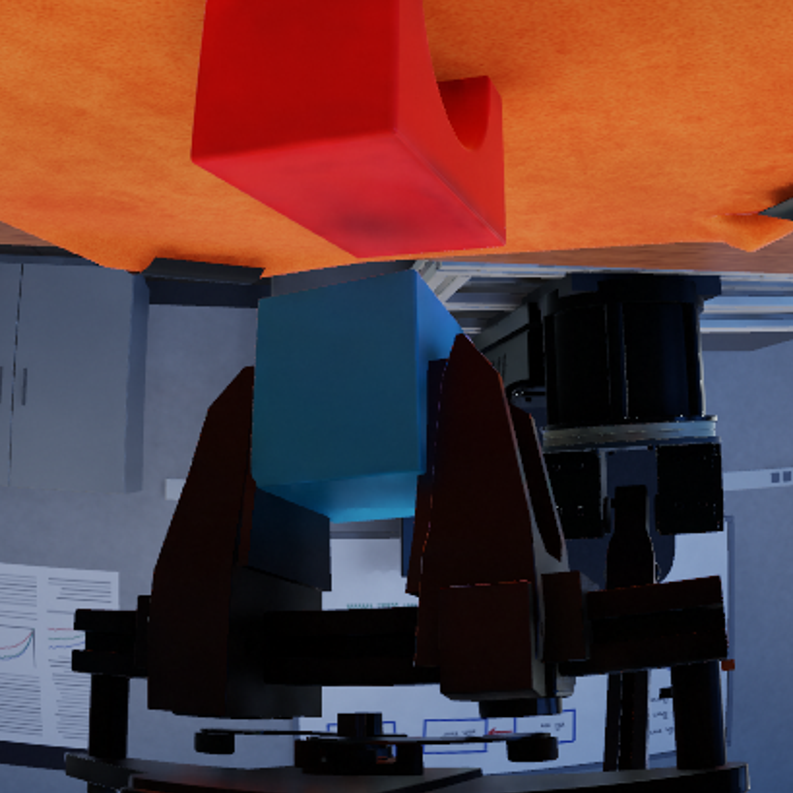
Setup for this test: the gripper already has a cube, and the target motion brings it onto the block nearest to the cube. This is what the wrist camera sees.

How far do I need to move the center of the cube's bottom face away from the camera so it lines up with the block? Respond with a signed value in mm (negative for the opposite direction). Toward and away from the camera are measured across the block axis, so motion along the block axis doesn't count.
-11.1

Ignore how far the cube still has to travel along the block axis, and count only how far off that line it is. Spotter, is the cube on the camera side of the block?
No

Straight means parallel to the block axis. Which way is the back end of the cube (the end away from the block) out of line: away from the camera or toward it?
Toward it

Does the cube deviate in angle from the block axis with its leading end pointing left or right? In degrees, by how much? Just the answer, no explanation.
Left, 0.7 degrees
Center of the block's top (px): (371, 211)
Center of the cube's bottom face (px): (369, 320)
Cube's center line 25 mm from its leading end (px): (370, 472)
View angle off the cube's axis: 66.4 degrees
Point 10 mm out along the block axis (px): (370, 275)
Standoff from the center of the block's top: 15.0 mm
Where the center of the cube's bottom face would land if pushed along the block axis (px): (370, 230)
